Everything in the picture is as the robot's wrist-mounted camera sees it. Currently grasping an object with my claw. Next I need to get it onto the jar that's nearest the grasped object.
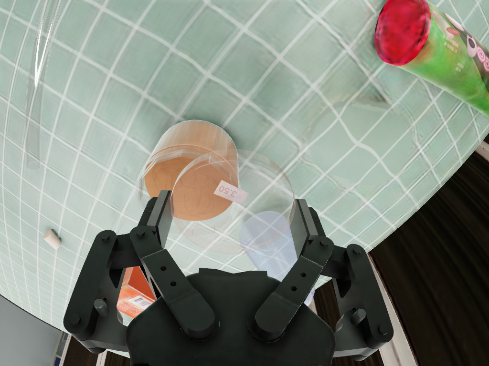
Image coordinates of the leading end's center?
[232, 203]

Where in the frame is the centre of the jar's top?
[186, 201]

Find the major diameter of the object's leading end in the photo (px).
120

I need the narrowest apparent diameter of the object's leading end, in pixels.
95

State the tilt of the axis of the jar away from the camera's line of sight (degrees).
39

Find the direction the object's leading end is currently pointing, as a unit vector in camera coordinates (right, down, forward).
[-0.03, -0.55, 0.84]

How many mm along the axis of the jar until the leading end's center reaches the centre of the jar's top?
8.9 mm

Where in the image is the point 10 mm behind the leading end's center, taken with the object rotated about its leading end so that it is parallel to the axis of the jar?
[232, 213]

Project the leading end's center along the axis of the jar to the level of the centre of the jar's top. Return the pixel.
[232, 196]

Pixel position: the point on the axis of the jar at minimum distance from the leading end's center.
[184, 208]

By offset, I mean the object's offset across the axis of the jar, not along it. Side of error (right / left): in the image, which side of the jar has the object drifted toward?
Right

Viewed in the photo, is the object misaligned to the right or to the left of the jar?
Right

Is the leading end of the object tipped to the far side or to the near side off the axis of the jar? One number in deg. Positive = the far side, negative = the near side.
0

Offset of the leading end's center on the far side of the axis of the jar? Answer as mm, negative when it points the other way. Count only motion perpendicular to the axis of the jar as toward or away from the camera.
-9.5

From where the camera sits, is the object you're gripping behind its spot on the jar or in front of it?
In front

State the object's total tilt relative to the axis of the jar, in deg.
1
